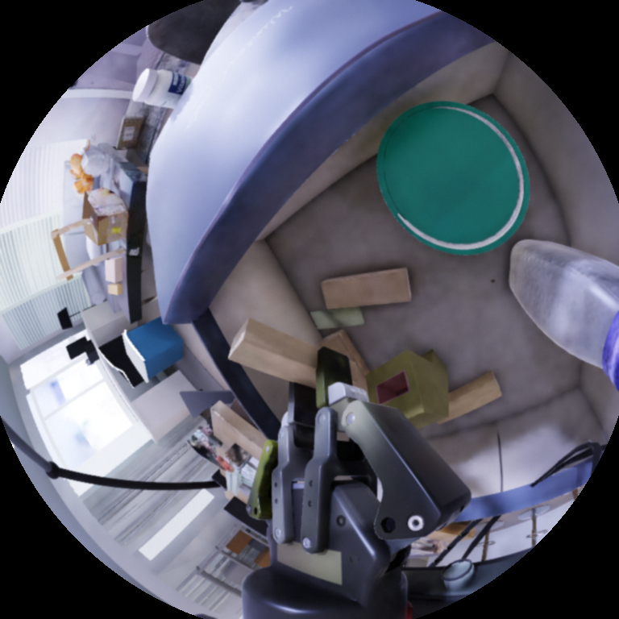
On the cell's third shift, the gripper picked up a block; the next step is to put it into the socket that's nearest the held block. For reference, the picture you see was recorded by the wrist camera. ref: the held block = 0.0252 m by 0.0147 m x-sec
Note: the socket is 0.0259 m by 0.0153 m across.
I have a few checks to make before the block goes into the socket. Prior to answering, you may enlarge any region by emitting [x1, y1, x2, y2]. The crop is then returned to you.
[230, 180, 490, 440]
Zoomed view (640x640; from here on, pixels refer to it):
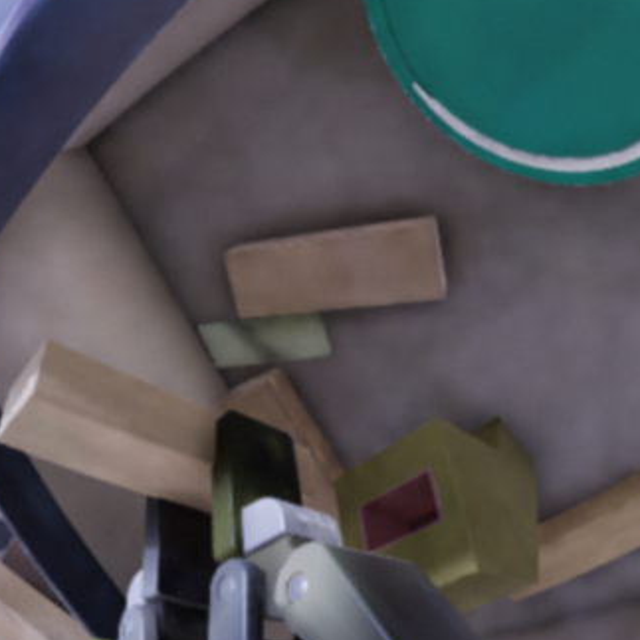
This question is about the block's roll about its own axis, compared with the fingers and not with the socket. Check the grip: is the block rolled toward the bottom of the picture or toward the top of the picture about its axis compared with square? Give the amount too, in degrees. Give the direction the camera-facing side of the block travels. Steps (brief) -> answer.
Across its leading end, its midline runs from (280, 466) to (282, 514)
Square in the fingers, that would run from (278, 467) to (283, 513)
So it's rolled about 6° toward the bottom of the picture
Final answer: Down, 6°
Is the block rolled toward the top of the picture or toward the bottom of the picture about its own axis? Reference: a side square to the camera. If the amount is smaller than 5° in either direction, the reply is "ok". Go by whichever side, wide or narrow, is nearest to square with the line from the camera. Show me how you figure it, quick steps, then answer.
Across its leading end, its midline runs from (280, 466) to (282, 514)
Square to the camera, that would run from (289, 464) to (272, 514)
So it's rolled about 32° toward the top of the picture
Final answer: Up
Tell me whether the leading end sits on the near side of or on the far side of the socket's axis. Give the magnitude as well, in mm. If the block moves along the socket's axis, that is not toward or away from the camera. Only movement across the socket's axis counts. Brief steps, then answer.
Leading end at (281, 489), socket at (398, 512)
Gap along the axis ≈ 31.7 mm
Pushed straight in, it lands at (355, 513)
Its miss has a component of 39.7 px to the far side
Scale that way ≈ 2.46 px/mm
Offset = 39.7 / 2.46 = 16.1 mm
Final answer: Far side, 16.1 mm
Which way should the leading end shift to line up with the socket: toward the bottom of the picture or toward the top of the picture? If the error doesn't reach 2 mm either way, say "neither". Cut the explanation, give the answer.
Up
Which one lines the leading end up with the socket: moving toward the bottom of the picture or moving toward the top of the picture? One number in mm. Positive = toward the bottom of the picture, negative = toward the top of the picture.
-4.0
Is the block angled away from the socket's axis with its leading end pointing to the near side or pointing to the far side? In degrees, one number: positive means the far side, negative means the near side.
-1
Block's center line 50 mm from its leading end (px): (119, 432)
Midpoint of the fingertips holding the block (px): (218, 455)
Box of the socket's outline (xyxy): [361, 470, 439, 552]
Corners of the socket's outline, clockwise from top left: (361, 507), (427, 470), (439, 518), (368, 552)
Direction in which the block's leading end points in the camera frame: [0.83, 0.41, 0.39]
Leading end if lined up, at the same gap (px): (324, 488)
